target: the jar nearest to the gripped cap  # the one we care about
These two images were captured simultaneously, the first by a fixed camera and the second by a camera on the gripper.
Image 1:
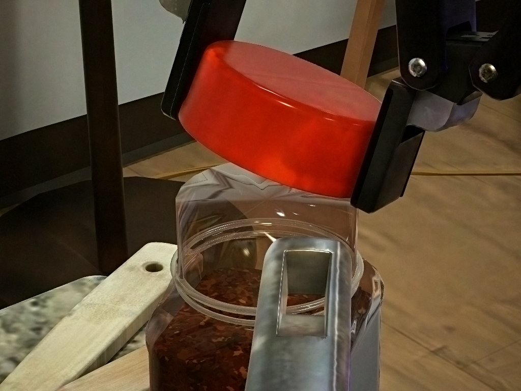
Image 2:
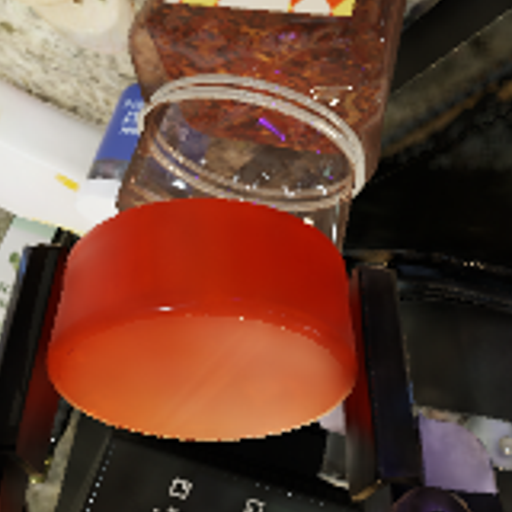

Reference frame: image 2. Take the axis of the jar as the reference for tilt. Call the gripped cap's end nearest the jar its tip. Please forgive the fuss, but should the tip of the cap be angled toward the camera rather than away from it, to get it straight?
Yes
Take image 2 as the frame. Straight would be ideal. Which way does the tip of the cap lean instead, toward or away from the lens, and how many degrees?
Away from the lens, 21°
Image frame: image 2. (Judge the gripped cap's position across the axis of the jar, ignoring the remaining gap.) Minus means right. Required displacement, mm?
-1.0 mm
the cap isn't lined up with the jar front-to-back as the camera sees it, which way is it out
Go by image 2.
forward, toward the camera
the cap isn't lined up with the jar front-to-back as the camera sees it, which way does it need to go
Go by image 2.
back, away from the camera
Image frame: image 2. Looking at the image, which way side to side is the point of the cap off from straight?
Left
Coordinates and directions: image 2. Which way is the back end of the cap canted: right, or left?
It's canted right.
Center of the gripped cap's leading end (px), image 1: [273, 153]
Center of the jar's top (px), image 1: [267, 198]
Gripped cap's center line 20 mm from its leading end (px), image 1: [299, 87]
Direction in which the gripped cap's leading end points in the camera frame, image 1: [-0.36, 0.89, 0.28]
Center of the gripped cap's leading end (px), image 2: [206, 285]
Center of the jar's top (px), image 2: [223, 240]
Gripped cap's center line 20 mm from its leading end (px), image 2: [201, 378]
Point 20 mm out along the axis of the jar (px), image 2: [198, 328]
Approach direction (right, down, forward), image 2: [0.27, -0.88, 0.38]
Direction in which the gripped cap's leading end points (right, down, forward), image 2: [0.03, -0.74, 0.68]
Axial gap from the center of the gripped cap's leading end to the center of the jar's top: 11.9 mm
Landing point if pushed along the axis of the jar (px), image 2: [221, 232]
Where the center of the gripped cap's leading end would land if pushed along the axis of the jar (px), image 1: [273, 191]
